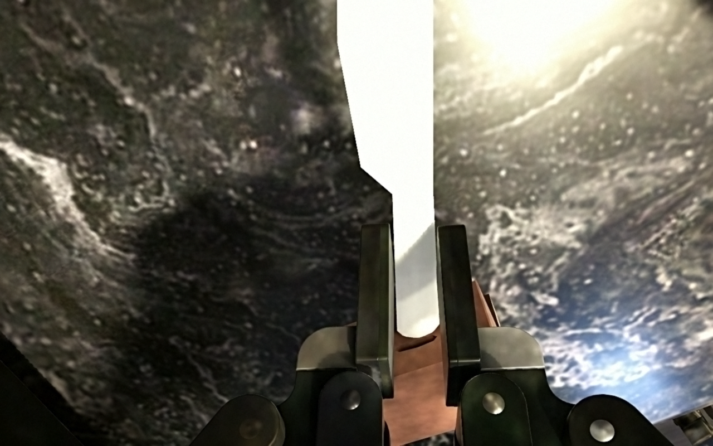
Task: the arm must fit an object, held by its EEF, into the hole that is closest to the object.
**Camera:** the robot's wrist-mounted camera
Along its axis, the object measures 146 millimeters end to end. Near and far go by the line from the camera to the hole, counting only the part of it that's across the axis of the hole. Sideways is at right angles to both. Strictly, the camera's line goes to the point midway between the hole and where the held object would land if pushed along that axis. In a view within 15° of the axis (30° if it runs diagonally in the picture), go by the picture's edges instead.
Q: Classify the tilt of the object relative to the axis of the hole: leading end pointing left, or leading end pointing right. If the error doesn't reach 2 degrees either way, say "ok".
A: left
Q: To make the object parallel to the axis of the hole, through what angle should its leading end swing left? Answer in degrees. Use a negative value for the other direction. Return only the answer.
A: -12
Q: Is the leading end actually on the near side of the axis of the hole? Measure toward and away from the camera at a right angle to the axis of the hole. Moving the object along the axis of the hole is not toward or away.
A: no
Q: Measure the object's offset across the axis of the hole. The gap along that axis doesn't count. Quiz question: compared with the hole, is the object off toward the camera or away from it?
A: Away from it
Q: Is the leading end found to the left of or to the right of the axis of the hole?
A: right
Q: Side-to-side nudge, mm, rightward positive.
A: -2.4 mm
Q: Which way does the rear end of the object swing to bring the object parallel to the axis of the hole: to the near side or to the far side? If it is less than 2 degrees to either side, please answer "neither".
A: far side
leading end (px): [419, 335]
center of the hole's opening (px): [415, 344]
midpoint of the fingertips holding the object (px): [414, 244]
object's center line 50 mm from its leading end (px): [410, 241]
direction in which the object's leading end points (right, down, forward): [0.13, 0.61, 0.78]
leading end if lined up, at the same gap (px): [414, 342]
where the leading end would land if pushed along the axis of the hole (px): [420, 336]
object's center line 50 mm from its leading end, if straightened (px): [356, 235]
